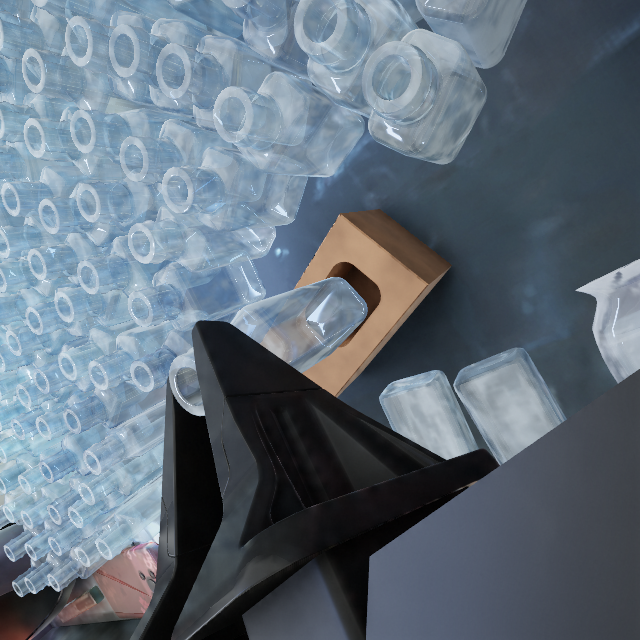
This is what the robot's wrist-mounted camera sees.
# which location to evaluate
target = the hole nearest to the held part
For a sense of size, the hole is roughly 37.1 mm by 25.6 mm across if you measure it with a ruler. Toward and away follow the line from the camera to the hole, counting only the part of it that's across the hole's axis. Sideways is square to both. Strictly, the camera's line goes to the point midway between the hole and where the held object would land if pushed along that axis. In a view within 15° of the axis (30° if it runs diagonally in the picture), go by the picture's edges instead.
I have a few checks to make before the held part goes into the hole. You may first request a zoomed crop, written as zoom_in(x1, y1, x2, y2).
zoom_in(150, 190, 450, 490)
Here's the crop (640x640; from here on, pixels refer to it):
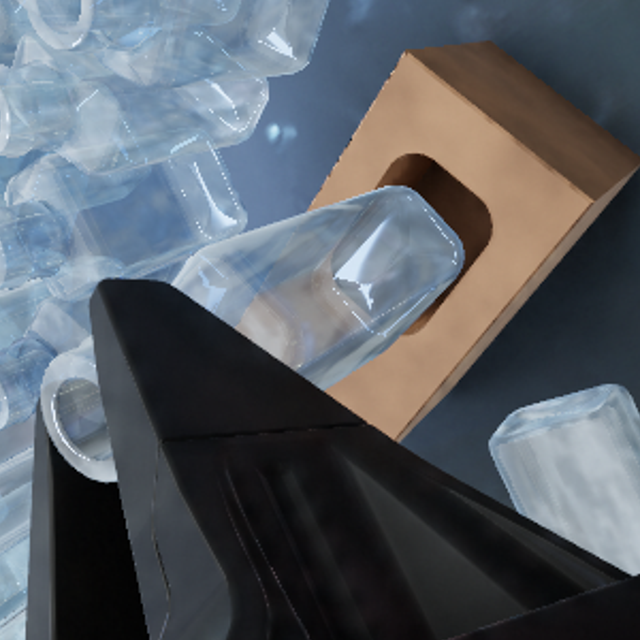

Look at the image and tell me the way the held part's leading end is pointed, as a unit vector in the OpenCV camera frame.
[0.51, -0.25, 0.83]

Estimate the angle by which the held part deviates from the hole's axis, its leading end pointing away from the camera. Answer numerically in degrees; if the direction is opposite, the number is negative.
-1

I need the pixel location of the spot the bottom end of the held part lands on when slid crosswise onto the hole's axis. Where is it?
[401, 250]

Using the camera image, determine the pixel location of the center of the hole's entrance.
[407, 247]

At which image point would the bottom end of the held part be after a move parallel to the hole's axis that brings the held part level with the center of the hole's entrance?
[396, 264]

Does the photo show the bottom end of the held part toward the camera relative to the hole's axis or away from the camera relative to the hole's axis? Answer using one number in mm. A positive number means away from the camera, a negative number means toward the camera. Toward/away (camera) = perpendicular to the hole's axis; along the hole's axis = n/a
4.4

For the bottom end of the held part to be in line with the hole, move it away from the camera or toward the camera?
Toward

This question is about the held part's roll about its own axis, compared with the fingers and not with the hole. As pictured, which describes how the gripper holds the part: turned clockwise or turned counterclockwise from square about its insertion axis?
It's held turned clockwise from square.

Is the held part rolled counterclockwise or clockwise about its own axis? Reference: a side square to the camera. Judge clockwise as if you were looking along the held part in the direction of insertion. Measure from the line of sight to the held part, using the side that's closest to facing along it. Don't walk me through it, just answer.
Counterclockwise

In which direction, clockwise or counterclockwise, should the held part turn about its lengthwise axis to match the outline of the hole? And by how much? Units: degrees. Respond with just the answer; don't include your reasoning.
Counterclockwise, 6°

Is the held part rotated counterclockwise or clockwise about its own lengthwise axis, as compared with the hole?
Clockwise

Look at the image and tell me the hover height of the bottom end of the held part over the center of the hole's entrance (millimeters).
2.7 mm

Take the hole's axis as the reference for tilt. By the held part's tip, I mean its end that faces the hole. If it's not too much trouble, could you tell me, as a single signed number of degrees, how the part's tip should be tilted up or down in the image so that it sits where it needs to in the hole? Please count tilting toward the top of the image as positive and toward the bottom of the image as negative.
+2°

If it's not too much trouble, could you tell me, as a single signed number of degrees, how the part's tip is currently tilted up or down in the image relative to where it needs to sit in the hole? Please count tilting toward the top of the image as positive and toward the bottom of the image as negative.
-2°

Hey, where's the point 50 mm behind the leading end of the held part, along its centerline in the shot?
[238, 343]

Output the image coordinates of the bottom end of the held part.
[390, 268]

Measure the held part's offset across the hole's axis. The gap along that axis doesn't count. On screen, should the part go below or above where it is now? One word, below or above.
above

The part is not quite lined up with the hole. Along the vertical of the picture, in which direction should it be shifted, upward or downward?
Upward

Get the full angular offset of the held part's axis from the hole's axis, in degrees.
3°

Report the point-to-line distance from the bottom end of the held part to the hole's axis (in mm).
4.7 mm
